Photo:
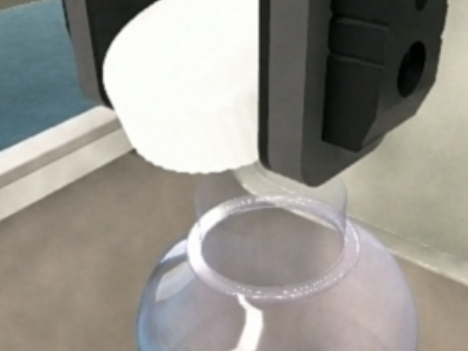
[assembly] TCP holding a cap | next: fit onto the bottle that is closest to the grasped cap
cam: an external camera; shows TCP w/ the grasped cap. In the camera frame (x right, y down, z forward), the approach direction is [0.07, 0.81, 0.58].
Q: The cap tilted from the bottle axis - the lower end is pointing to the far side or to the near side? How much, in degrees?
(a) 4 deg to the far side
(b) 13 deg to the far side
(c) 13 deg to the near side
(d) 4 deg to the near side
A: b
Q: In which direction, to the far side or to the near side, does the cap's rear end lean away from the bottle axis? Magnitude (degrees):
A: near side, 13 deg
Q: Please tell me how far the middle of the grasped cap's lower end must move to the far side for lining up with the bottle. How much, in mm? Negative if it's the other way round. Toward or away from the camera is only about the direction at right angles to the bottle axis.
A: 1.5
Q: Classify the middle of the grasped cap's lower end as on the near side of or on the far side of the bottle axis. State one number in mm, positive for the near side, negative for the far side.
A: 1.5
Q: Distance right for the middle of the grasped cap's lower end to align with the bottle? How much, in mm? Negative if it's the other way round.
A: 5.8
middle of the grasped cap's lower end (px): (227, 96)
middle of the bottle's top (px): (272, 238)
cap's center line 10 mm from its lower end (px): (207, 40)
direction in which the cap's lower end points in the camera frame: [0.26, 0.63, 0.73]
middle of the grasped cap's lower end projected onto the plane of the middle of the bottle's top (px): (239, 245)
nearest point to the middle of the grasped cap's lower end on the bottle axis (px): (265, 90)
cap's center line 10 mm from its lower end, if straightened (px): (221, 30)
